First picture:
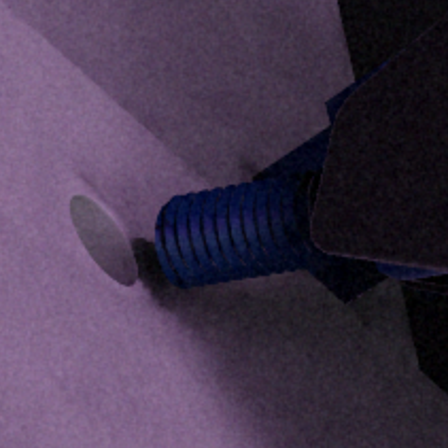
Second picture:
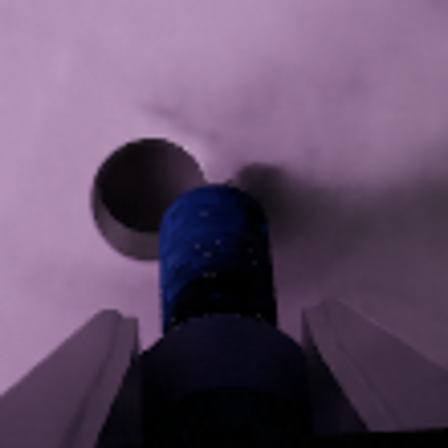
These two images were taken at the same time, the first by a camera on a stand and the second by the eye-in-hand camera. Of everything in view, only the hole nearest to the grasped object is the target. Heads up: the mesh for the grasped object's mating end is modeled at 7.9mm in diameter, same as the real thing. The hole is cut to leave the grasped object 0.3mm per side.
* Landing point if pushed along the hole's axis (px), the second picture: (212, 221)
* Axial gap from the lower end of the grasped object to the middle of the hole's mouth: 4 mm
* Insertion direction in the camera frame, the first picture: [-0.78, 0.52, 0.35]
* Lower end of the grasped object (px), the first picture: (178, 242)
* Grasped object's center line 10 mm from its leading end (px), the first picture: (281, 224)
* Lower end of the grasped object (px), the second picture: (213, 228)
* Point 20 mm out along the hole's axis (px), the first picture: (294, 111)
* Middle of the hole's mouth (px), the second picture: (151, 199)
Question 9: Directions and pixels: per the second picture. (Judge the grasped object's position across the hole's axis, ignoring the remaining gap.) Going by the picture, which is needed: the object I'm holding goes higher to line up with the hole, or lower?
higher
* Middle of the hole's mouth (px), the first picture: (105, 239)
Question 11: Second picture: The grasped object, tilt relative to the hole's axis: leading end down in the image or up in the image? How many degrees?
Up, 23°
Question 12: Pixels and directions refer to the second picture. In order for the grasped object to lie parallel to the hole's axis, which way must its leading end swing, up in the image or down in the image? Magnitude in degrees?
Down, 23°
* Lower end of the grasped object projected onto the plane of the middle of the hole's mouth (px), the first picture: (140, 268)
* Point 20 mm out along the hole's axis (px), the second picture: (150, 238)
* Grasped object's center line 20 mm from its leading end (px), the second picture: (224, 397)
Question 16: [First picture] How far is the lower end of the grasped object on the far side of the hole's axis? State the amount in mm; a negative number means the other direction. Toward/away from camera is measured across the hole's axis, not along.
3
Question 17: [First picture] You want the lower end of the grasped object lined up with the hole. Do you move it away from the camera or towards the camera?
Towards
